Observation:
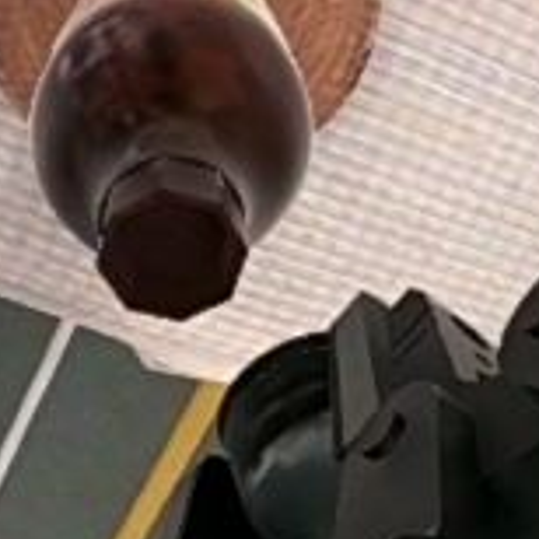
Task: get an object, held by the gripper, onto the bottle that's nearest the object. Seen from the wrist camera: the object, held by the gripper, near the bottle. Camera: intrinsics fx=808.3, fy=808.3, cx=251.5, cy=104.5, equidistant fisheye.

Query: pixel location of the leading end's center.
(313, 408)
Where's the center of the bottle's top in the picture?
(172, 259)
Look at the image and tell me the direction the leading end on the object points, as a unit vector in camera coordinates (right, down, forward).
[-0.23, -0.35, 0.91]
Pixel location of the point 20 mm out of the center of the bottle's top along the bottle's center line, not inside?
(174, 332)
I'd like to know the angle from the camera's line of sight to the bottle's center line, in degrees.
29°
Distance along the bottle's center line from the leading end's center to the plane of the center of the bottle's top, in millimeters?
15.6 mm
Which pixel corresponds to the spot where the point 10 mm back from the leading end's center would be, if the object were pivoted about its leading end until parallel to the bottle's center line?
(325, 452)
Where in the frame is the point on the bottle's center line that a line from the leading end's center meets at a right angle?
(173, 314)
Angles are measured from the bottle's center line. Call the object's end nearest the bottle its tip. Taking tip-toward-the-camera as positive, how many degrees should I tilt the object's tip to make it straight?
-4 degrees
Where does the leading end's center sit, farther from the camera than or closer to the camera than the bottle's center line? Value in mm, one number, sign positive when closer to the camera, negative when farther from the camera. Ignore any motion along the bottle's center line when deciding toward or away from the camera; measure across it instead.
-20.7
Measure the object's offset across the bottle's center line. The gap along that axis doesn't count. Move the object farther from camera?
No
